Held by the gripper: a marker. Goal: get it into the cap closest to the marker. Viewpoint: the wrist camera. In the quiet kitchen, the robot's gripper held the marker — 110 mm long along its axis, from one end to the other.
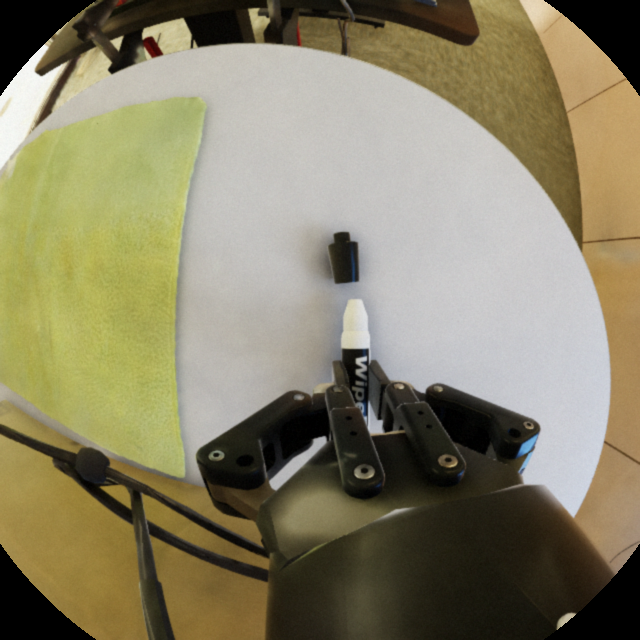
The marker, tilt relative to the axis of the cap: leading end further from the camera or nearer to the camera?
Further
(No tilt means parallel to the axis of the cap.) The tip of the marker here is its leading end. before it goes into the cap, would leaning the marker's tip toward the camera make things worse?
no
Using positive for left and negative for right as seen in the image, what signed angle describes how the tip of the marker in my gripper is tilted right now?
-5°
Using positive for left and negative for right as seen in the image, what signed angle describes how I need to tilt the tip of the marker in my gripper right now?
5°
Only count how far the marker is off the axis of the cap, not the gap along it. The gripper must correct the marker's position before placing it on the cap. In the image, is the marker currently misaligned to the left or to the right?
To the right
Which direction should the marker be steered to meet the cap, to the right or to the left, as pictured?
It should be steered to the left.
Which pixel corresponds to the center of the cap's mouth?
(346, 282)
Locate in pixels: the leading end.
(355, 299)
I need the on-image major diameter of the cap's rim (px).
24 px
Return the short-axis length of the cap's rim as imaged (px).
0 px
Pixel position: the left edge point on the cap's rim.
(334, 283)
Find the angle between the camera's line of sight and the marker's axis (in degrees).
84°
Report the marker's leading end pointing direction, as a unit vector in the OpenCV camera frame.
[-0.01, -1.00, 0.02]
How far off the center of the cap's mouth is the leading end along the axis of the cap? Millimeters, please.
11 mm
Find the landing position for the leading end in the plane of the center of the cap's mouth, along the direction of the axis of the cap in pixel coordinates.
(353, 281)
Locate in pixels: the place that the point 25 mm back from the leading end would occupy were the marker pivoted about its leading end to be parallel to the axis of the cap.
(358, 340)
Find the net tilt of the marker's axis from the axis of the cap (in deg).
11°
